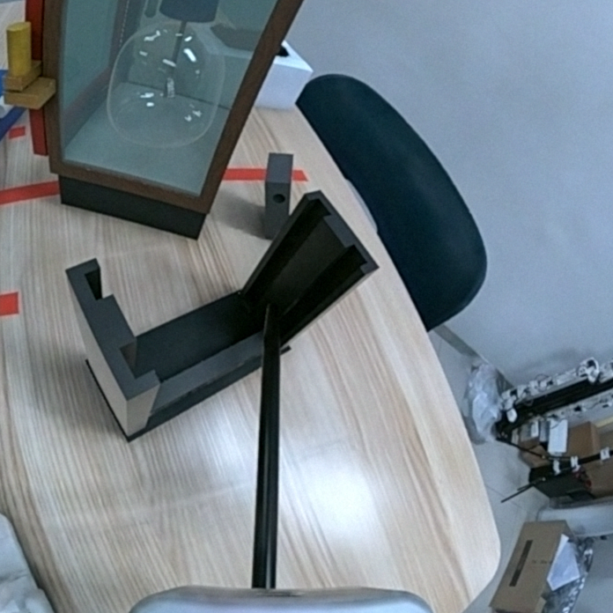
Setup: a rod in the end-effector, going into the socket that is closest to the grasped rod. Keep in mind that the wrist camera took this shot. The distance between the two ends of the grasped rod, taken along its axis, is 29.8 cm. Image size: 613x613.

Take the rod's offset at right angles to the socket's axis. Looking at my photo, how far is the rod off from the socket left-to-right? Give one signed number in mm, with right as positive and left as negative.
+4.0 mm
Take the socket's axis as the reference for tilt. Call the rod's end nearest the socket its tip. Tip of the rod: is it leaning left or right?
Left.
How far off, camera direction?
5.6 mm too far from the camera.
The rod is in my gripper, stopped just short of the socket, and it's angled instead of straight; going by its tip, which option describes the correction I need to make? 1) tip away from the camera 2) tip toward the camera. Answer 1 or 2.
2
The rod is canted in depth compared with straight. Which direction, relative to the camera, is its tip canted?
Away from the camera
